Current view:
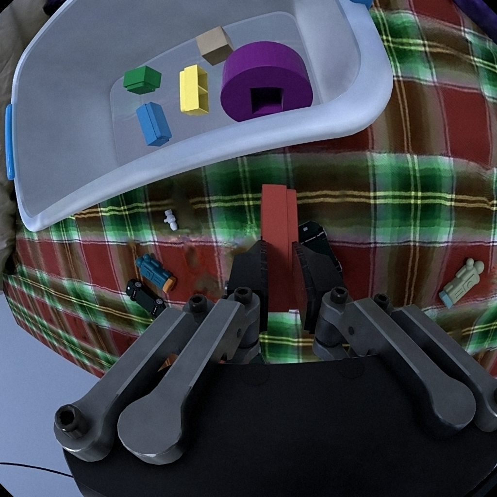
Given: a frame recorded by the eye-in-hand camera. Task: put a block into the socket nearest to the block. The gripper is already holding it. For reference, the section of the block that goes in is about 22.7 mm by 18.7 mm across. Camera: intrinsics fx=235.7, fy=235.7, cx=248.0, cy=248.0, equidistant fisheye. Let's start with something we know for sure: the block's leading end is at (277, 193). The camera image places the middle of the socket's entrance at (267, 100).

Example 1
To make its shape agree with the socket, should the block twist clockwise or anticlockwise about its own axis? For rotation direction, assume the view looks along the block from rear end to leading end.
Anticlockwise
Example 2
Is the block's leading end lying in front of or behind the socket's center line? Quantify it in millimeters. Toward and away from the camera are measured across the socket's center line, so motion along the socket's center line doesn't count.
Behind, 15 mm
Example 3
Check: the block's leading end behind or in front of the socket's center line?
Behind
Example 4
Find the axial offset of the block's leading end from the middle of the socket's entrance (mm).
61 mm
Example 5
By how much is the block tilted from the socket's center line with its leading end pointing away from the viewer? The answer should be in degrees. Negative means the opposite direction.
1
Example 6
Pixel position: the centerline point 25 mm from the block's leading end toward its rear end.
(278, 234)
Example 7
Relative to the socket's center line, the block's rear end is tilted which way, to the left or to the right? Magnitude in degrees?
Left, 2°
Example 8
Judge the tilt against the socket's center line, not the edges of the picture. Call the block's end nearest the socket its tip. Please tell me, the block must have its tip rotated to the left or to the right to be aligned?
To the left.
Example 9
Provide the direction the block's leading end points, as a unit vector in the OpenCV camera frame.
[0.02, -0.98, 0.19]
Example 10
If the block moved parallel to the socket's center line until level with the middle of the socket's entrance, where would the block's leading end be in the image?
(271, 115)
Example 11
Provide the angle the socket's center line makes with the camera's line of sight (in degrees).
44°
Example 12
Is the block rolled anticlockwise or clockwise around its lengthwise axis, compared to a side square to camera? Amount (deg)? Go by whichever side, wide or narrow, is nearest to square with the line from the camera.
Clockwise, 7°
